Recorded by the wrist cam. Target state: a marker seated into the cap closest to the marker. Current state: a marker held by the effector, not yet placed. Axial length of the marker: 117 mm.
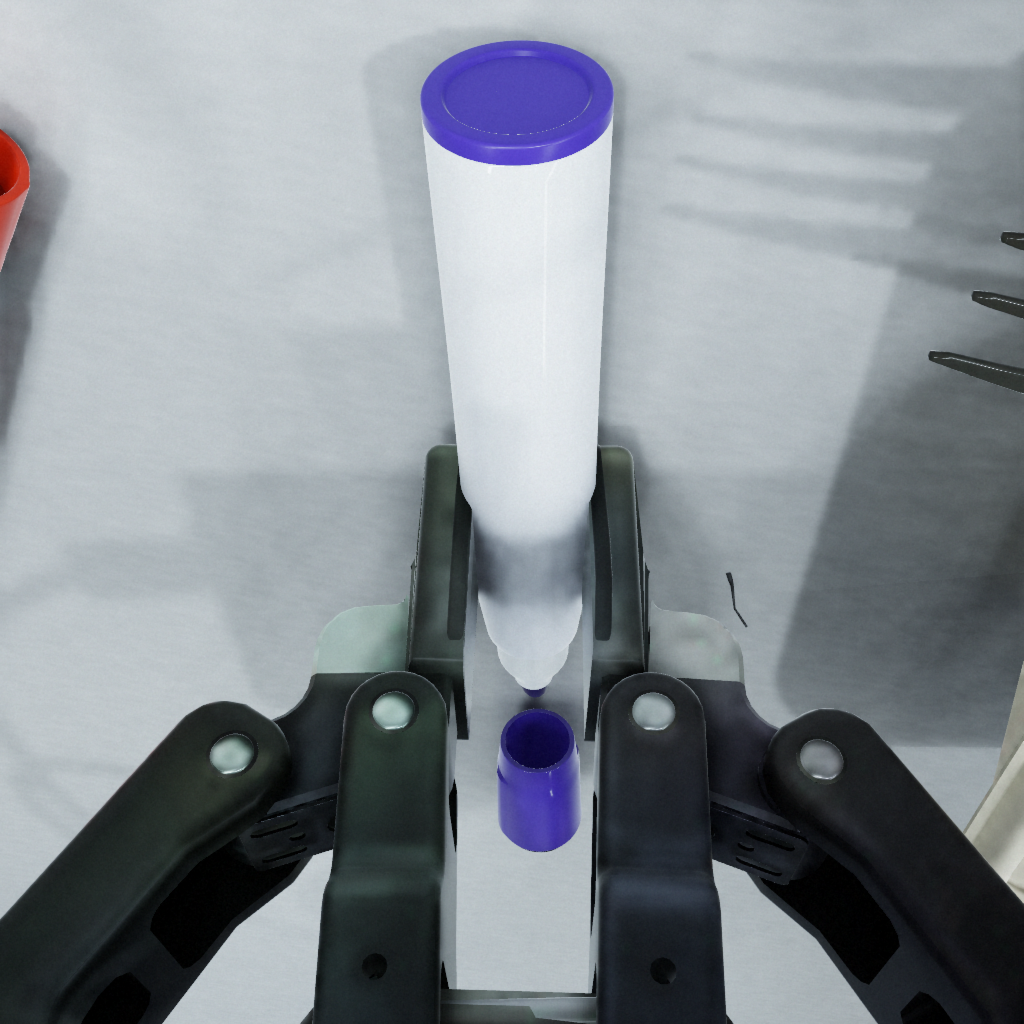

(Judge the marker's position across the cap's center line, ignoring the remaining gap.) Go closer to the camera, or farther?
Farther.
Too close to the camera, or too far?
Too close.
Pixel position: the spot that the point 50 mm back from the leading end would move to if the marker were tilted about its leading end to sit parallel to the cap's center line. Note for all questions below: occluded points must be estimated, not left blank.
(530, 499)
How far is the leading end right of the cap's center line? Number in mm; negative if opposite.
0
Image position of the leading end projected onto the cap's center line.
(535, 676)
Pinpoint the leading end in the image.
(536, 691)
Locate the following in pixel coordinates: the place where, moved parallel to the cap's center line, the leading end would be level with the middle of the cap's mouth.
(538, 754)
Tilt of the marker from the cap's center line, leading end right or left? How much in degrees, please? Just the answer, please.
0°
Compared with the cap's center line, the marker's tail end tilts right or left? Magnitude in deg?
0°
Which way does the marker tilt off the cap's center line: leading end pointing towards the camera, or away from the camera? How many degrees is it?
Away, 4°
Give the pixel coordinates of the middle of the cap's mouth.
(537, 739)
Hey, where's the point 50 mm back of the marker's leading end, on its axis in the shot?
(531, 519)
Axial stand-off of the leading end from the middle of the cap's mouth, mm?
22 mm
